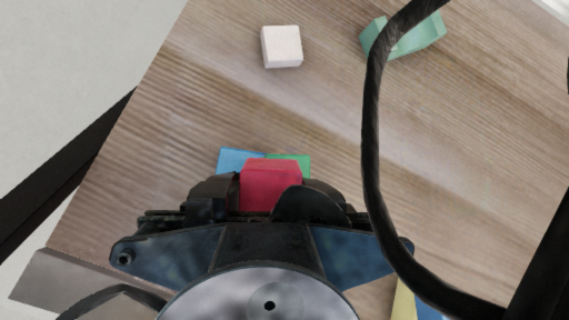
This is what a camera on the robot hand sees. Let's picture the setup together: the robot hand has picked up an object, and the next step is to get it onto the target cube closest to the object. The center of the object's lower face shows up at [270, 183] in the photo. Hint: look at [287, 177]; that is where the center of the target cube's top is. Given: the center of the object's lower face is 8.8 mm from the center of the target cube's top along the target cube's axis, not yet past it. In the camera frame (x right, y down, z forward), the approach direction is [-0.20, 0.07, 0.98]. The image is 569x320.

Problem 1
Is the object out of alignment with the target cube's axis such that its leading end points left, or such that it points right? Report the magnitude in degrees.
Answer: Right, 9°

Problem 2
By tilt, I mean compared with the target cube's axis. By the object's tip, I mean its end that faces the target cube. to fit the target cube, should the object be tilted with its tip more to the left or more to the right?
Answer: left

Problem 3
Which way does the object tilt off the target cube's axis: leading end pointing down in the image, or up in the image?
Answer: Up

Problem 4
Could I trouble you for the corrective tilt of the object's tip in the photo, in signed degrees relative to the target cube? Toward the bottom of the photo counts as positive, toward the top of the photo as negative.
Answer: +15°

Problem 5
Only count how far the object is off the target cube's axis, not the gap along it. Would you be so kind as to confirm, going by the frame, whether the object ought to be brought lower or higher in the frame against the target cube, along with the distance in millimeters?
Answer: Higher, 3.6 mm

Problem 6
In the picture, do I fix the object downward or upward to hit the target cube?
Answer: Fix it upward in the picture.

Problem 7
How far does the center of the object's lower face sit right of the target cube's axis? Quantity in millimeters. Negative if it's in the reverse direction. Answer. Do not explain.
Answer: -12.2

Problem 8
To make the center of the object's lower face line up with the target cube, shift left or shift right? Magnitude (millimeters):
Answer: Right, 12.2 mm

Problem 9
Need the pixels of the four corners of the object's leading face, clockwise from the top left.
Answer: [245, 156], [297, 159], [293, 209], [243, 207]

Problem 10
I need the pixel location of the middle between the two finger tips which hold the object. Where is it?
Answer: [269, 192]

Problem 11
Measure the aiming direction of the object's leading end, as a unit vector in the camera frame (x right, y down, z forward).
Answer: [-0.05, -0.19, 0.98]

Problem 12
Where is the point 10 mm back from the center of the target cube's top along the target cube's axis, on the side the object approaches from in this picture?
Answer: [291, 177]

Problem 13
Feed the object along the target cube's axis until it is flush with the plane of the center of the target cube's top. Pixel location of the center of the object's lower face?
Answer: [268, 183]
